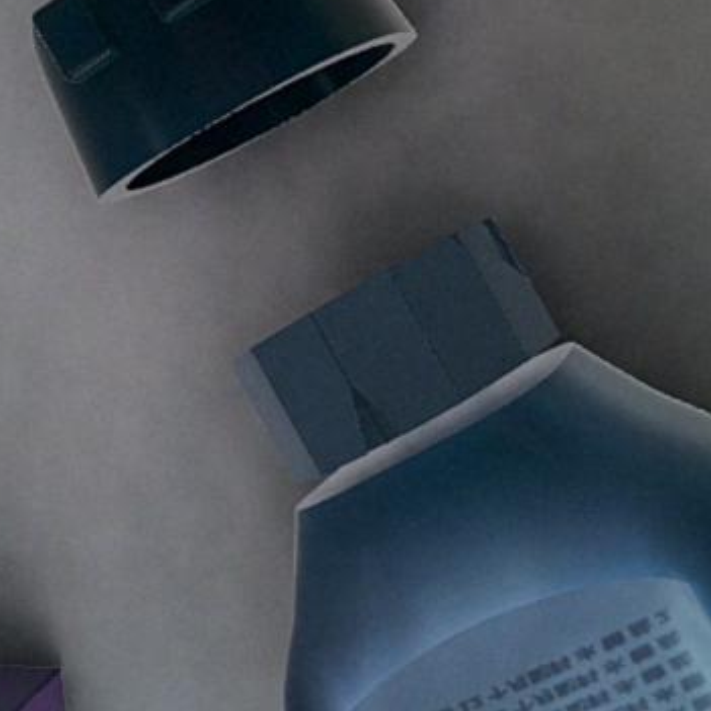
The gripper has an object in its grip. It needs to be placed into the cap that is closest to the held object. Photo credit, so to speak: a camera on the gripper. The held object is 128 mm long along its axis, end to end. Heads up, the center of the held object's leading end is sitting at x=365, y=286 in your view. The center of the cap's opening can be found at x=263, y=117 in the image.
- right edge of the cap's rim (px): x=395, y=46
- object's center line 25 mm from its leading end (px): x=467, y=472
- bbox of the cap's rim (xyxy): [126, 42, 395, 190]
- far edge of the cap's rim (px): x=271, y=129
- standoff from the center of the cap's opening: 23 mm
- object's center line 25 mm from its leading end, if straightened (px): x=467, y=466
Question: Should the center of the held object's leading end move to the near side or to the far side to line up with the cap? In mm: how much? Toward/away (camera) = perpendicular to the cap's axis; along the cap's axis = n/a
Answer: 2 mm to the near side
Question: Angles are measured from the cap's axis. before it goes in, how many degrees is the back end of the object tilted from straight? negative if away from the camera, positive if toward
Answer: +6.6°
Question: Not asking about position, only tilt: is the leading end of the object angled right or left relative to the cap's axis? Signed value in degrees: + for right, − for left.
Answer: +0.9
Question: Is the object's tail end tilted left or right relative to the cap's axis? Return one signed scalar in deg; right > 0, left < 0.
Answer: -0.9
